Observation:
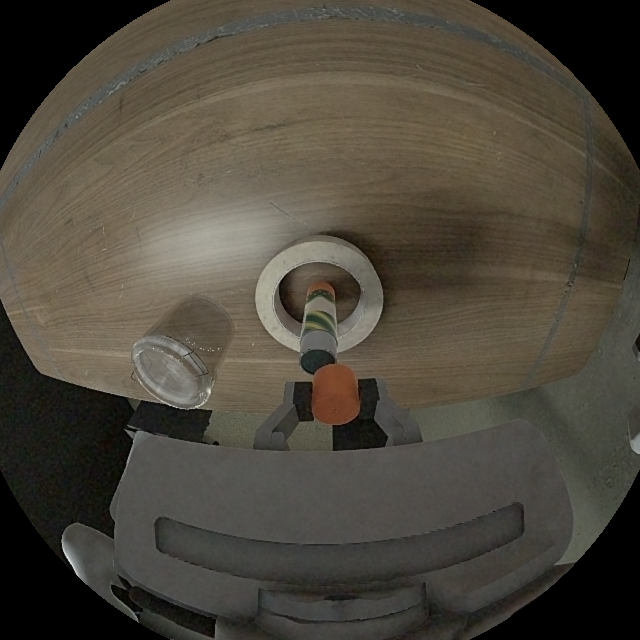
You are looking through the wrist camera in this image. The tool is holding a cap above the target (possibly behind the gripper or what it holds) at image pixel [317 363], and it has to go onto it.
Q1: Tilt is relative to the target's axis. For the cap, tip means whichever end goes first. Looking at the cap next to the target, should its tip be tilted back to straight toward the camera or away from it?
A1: Its tip should be tilted back toward the camera.
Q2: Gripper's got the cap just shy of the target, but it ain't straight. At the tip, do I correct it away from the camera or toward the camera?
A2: Toward
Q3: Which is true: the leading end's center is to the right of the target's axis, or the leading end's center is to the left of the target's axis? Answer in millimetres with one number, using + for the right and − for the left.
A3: 10
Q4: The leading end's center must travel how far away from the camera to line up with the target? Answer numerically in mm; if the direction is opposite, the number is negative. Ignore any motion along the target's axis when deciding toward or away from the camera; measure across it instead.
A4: -5
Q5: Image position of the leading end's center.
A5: (334, 381)
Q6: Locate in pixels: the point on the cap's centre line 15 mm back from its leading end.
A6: (335, 398)
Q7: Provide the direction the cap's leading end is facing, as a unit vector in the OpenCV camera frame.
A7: [0.02, -0.45, 0.89]
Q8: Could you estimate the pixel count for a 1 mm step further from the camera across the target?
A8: 1.2
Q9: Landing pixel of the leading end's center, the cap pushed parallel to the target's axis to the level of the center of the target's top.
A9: (333, 368)
